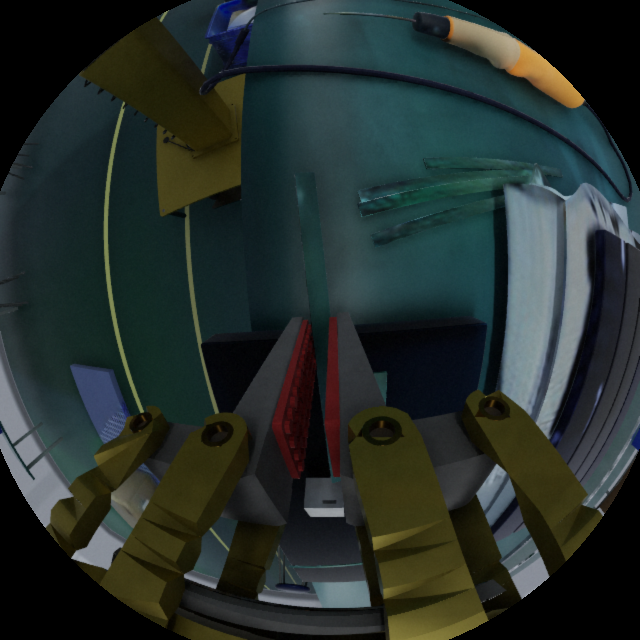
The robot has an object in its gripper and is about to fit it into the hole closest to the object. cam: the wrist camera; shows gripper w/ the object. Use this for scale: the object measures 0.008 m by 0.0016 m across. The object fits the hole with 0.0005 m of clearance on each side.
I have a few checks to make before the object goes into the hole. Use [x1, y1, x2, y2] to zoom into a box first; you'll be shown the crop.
[300, 450, 400, 550]
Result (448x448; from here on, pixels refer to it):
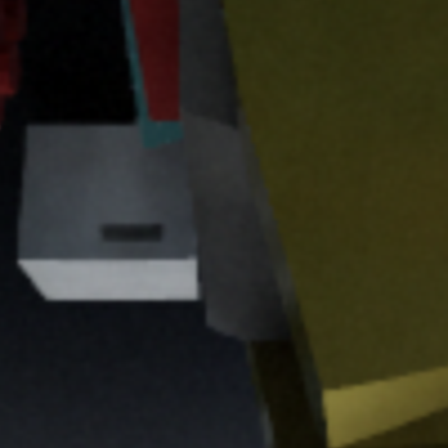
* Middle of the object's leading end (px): (172, 137)
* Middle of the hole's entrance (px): (130, 233)
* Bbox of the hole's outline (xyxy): [97, 224, 163, 241]
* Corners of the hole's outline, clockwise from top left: (98, 225), (162, 224), (163, 240), (97, 241)
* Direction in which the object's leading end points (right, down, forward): [0.11, 0.97, 0.20]
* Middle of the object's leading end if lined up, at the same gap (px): (121, 199)
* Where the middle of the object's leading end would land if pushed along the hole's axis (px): (176, 176)
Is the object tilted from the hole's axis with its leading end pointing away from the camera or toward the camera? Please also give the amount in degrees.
Unclear from this view: probably between 64 degrees toward and 16 degrees away. I'd look again from closer, or from another side.
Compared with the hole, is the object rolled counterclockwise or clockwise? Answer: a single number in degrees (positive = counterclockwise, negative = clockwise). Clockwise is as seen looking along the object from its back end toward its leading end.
17
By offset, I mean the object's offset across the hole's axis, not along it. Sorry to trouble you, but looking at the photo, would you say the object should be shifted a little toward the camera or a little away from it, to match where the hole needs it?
toward
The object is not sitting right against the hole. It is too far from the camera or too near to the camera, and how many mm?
Too far from the camera, by 8 mm.
